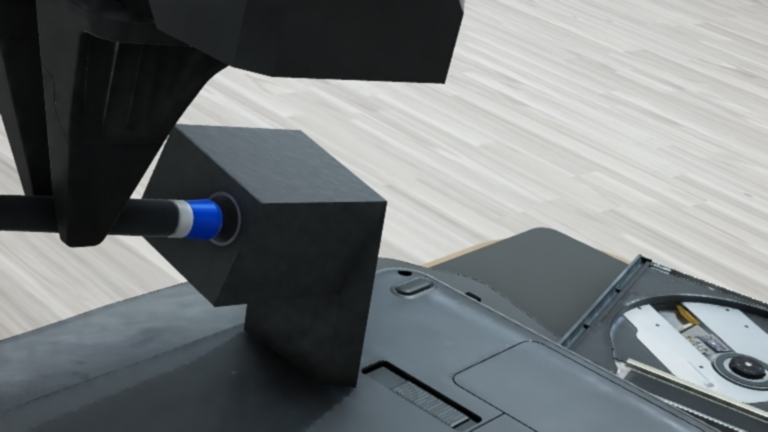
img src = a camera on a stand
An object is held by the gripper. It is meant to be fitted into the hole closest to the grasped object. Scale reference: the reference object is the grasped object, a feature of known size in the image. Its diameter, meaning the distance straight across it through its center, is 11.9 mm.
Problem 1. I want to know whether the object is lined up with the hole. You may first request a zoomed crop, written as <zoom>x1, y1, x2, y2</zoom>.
<zoom>110, 90, 300, 280</zoom>
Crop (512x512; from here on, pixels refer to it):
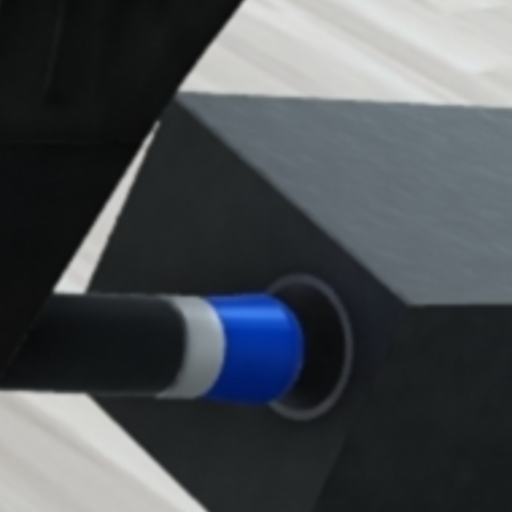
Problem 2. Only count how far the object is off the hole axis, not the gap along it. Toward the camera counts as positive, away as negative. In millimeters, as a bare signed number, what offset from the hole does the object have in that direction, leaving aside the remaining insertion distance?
0.8
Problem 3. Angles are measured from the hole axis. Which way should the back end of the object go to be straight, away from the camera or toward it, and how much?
Toward the camera, 5 degrees.
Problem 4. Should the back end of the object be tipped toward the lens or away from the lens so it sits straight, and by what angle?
Toward the lens, 5°
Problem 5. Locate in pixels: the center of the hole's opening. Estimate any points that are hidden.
(299, 346)
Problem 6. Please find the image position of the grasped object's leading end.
(275, 350)
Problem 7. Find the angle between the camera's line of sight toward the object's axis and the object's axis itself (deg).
50°
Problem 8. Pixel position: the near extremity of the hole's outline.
(345, 345)
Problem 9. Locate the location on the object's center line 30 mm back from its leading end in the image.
(51, 342)
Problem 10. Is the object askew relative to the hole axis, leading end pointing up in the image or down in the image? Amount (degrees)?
down, 3°
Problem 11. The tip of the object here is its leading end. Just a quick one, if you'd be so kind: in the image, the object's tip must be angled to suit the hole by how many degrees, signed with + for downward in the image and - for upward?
-3°
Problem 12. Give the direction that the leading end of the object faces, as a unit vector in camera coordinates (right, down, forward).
[0.67, 0.03, 0.74]
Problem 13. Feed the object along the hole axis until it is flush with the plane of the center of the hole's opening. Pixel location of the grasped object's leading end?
(304, 349)
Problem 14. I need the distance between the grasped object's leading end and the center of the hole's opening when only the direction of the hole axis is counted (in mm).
4.4 mm
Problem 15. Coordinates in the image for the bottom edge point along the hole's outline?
(301, 411)
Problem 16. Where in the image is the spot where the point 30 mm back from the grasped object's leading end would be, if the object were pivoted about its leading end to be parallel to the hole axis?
(66, 356)
